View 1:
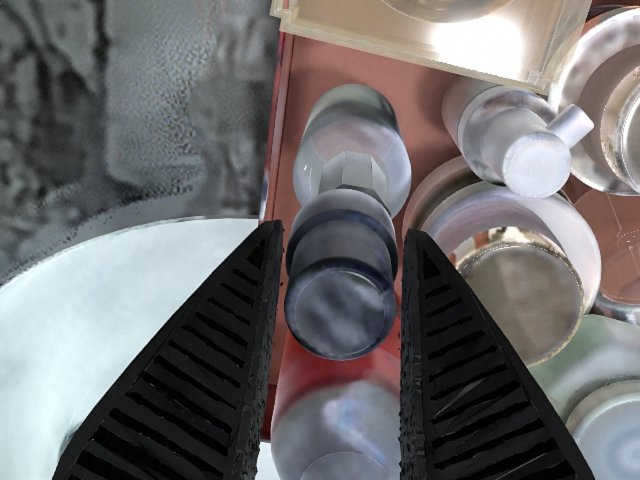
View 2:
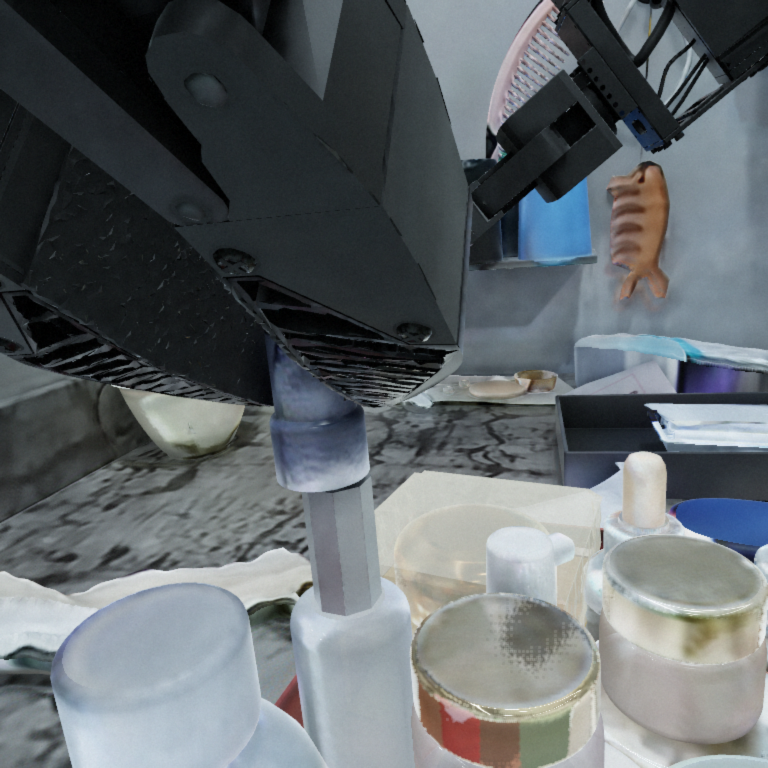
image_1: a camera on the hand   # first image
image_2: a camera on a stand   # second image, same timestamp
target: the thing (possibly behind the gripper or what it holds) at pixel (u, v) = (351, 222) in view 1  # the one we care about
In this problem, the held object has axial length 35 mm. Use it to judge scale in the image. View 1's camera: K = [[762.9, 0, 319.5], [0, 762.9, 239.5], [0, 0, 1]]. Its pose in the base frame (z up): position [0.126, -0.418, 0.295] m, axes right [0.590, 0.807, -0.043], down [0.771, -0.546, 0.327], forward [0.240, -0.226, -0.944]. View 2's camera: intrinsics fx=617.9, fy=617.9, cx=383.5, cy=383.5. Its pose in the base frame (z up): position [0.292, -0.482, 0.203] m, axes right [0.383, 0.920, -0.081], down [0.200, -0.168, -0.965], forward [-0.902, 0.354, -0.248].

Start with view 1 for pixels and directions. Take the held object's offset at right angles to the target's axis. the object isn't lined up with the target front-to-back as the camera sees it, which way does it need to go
forward, toward the camera
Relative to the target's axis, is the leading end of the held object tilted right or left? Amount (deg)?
0°
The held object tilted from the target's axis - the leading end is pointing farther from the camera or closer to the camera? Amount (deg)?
1° closer
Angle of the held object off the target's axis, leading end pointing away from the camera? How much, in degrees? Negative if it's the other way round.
-1
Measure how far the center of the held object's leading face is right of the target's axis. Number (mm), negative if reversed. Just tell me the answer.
-2
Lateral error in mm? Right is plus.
-2 mm
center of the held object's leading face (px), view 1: (342, 239)
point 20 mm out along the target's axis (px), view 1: (350, 256)
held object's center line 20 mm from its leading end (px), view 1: (341, 277)
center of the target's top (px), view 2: (335, 478)
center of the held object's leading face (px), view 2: (323, 472)
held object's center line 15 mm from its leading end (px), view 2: (316, 408)
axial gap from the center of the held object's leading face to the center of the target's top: 3 mm
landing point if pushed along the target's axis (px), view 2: (324, 482)
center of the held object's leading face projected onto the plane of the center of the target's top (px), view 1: (342, 234)
